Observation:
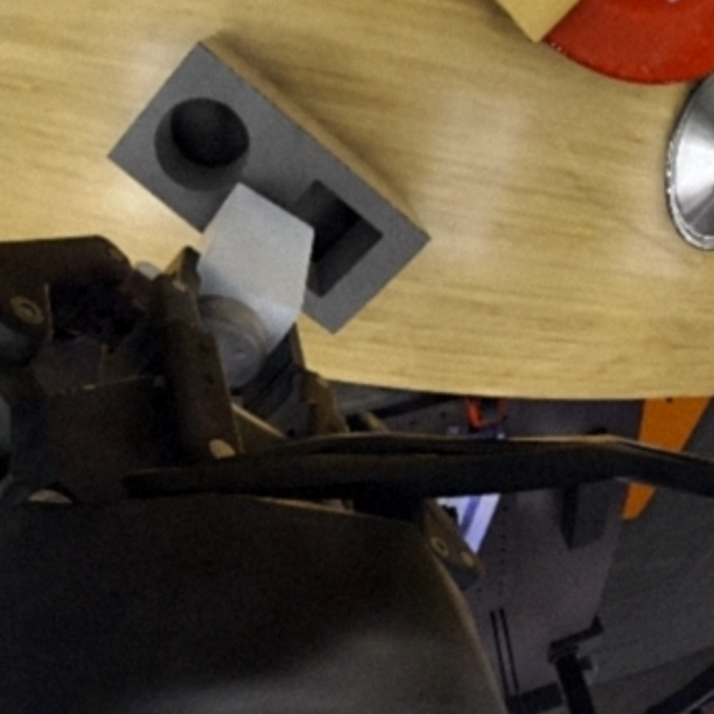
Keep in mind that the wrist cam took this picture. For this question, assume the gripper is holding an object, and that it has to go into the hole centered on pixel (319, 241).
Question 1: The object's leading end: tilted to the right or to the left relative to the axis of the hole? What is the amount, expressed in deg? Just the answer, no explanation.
right, 8°

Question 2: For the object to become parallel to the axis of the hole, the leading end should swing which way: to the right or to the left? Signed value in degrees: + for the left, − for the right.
8

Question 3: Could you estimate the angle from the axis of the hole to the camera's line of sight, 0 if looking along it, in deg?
24°

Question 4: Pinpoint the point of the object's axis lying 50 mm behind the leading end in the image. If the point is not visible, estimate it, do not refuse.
(226, 318)

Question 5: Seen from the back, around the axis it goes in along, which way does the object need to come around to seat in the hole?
Clockwise

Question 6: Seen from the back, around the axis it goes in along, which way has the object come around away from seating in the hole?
Counterclockwise

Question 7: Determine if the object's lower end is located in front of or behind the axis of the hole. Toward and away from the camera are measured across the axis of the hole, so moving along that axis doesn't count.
in front

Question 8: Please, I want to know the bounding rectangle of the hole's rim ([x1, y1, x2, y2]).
[253, 178, 384, 299]

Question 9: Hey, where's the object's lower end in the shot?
(253, 237)

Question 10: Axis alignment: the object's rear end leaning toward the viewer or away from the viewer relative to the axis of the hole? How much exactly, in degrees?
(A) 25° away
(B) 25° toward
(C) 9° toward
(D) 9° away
D

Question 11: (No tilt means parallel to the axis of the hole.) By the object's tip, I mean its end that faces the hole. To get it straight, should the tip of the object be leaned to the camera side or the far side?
Lean it 9° to the far side.

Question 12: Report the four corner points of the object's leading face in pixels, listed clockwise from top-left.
(238, 181), (315, 228), (266, 287), (195, 244)

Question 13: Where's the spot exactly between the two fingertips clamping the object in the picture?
(221, 305)

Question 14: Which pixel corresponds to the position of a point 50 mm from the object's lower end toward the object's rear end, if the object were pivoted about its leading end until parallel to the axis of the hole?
(246, 299)

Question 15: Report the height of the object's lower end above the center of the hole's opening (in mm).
9.4 mm

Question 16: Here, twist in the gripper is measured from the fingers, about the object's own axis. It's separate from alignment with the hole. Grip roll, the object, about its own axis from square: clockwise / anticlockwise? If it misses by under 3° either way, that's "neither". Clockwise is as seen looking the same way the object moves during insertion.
anticlockwise

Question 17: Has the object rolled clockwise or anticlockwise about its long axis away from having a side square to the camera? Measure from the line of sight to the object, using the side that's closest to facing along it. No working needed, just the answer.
clockwise
